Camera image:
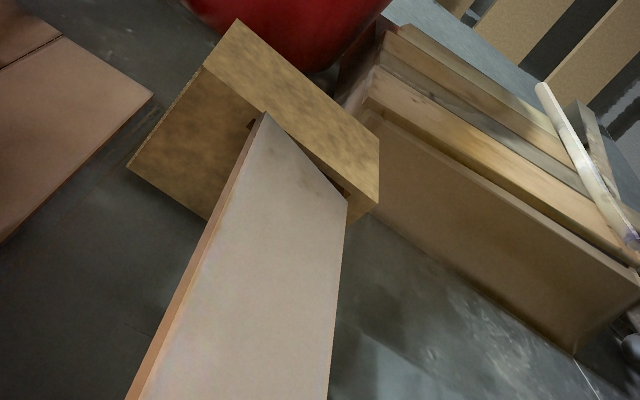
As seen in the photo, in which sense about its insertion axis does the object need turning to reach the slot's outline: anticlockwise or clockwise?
anticlockwise
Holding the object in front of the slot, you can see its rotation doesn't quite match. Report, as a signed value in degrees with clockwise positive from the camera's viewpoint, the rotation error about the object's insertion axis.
+9 degrees
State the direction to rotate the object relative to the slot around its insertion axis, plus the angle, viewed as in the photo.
counterclockwise, 9°
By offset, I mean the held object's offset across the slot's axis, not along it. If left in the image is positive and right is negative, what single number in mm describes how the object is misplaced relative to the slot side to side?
-2 mm
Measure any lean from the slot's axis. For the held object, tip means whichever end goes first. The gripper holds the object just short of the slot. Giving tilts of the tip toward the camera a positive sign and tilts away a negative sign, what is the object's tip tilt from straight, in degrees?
-3°
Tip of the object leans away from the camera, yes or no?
Yes
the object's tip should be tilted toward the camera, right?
yes
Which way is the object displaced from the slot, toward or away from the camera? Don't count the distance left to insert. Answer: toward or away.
toward
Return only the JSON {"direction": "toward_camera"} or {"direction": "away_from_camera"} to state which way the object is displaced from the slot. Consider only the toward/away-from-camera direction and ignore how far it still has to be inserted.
{"direction": "toward_camera"}
